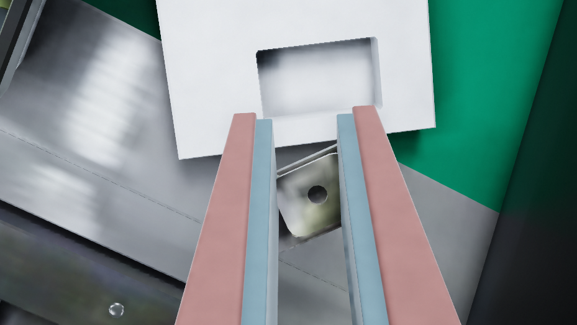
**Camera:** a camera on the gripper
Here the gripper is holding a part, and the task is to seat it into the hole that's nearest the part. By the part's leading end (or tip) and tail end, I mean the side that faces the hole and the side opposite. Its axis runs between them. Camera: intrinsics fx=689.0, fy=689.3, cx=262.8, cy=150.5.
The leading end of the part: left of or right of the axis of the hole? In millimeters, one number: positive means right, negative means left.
-4.0

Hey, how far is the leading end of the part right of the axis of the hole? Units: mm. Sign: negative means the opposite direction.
-4.0

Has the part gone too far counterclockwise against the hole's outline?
Yes

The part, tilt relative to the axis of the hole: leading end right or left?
Right

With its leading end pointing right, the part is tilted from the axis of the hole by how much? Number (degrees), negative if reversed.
7

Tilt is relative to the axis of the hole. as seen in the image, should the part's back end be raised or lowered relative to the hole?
it should be lowered.

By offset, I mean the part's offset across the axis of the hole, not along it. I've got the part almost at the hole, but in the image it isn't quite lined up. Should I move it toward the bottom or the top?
top

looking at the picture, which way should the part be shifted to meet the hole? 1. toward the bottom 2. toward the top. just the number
2
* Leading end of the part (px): (314, 193)
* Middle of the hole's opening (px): (320, 80)
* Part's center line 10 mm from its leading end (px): (315, 201)
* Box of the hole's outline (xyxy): [255, 36, 383, 124]
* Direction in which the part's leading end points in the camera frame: [0.06, -0.09, 0.99]
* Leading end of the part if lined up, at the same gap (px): (336, 93)
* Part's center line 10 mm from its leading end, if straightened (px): (321, 207)
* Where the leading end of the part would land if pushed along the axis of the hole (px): (302, 167)
